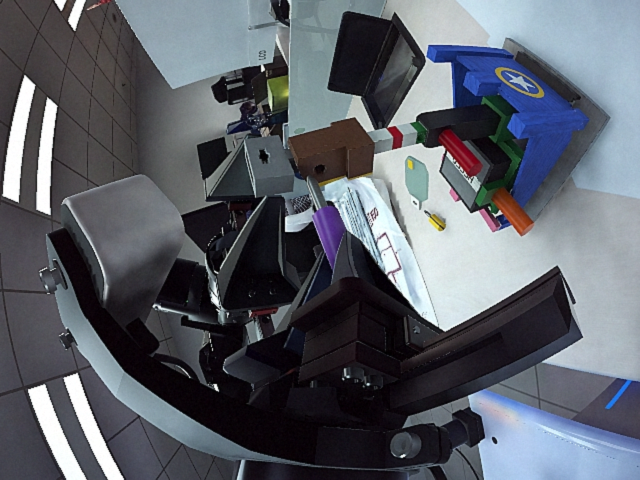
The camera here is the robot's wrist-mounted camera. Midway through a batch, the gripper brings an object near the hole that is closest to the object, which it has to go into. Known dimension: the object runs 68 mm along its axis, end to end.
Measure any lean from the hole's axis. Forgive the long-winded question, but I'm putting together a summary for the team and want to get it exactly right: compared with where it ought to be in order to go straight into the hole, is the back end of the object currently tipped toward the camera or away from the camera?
Away
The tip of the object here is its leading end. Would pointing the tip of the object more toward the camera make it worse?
Yes
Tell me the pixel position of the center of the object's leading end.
(309, 176)
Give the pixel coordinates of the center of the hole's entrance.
(319, 169)
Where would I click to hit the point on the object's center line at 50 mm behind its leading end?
(336, 243)
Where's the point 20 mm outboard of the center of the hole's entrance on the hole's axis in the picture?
(330, 191)
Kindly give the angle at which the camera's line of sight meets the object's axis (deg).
50.5°
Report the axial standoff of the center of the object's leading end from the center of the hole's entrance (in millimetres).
4.2 mm
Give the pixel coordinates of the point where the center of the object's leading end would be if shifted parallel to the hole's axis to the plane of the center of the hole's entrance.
(307, 172)
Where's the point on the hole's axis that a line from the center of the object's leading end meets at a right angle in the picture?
(321, 173)
